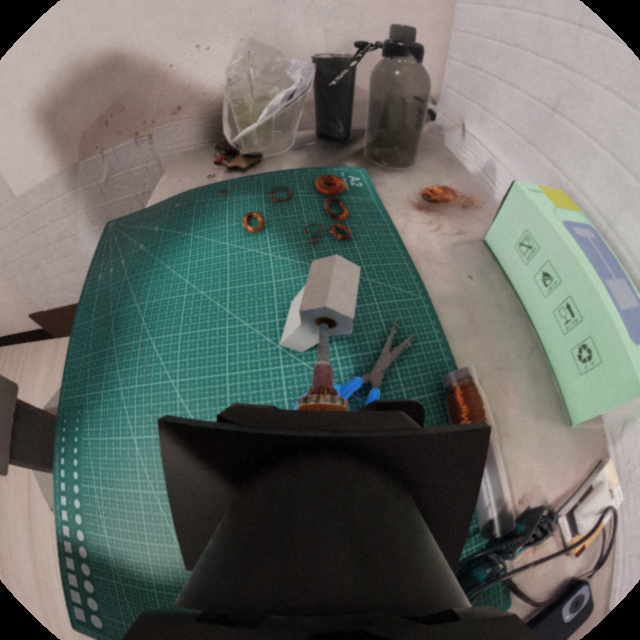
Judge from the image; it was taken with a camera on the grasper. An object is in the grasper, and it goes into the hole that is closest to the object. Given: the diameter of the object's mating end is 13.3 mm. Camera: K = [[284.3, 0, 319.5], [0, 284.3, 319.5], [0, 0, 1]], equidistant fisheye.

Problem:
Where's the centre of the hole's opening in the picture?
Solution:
(326, 323)
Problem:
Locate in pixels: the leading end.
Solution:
(323, 324)
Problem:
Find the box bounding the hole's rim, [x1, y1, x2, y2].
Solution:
[316, 317, 335, 327]
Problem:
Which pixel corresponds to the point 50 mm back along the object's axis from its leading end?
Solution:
(322, 394)
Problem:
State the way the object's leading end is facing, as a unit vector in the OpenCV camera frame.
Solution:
[0.02, -0.87, 0.50]
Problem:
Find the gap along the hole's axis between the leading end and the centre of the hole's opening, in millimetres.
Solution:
5.1 mm
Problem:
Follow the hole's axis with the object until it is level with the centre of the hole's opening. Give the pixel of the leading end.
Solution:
(325, 318)
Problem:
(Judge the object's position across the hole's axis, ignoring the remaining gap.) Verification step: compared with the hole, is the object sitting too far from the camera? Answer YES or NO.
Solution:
NO
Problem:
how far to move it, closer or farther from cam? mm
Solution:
farther, 5.6 mm
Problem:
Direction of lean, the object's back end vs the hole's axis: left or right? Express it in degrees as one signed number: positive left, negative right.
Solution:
-9.2
